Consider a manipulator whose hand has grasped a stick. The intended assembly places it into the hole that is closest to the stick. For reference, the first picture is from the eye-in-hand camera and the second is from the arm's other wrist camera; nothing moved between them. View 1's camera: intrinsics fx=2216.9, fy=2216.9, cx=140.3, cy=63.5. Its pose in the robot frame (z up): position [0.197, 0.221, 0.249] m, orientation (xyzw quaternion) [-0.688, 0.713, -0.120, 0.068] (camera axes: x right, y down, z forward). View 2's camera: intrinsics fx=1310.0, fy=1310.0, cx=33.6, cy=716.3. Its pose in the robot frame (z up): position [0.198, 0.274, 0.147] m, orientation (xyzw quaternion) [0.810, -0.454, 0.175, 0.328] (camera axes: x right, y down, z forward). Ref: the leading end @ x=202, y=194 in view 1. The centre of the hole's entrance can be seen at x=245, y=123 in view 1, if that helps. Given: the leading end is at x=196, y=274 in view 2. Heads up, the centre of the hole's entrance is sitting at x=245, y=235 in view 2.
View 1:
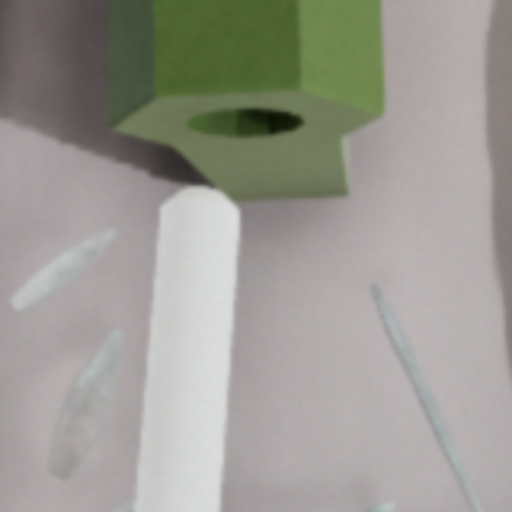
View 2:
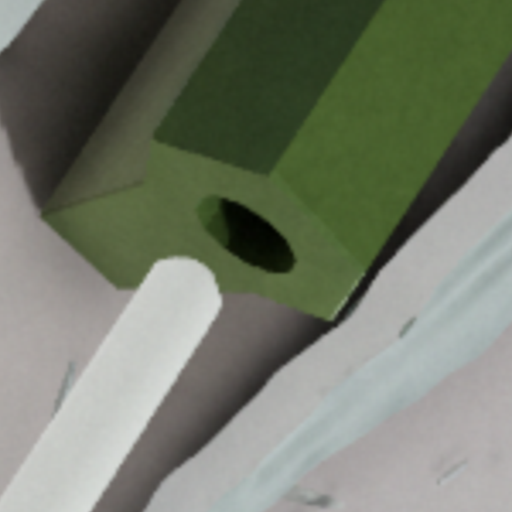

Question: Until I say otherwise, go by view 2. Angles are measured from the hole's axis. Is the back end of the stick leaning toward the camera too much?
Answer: Yes
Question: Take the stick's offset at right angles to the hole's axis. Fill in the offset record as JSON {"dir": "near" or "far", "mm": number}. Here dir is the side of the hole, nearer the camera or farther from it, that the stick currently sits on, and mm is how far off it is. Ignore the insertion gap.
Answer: {"dir": "near", "mm": 4.5}
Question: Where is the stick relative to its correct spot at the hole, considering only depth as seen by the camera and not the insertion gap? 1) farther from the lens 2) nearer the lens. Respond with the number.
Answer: 2
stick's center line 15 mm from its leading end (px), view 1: x=189, y=358
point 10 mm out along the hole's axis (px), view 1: x=247, y=231
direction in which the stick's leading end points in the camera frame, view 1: [0.08, -0.91, 0.40]
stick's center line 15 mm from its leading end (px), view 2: x=107, y=409
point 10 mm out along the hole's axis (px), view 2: x=185, y=326
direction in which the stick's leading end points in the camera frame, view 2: [0.53, -0.83, 0.18]
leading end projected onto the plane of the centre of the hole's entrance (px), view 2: x=240, y=206
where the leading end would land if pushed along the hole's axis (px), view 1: x=200, y=116
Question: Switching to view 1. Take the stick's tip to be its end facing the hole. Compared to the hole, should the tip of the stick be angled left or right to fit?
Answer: Left.
